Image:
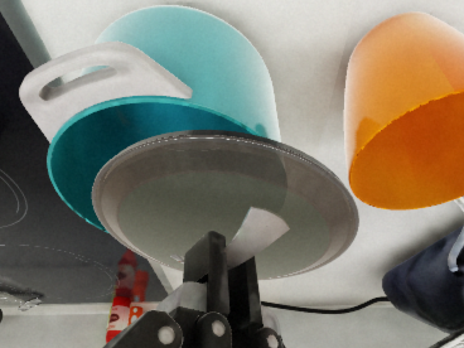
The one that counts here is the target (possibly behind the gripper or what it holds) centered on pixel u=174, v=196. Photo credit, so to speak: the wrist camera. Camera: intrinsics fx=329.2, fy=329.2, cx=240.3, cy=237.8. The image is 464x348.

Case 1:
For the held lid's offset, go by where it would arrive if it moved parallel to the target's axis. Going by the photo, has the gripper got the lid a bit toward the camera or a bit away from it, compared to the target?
A bit toward the camera, 10.7 mm.

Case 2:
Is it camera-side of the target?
Yes.

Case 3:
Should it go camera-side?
No.

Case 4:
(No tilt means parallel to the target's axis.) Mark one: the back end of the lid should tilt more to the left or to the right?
right

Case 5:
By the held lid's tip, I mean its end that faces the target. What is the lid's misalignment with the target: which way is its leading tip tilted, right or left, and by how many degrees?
Right, 6 degrees

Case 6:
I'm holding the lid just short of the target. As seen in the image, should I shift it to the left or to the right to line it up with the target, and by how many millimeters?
To the left, 25.3 mm

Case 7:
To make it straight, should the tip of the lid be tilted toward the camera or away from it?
The tip should be tilted 2° away from the camera.
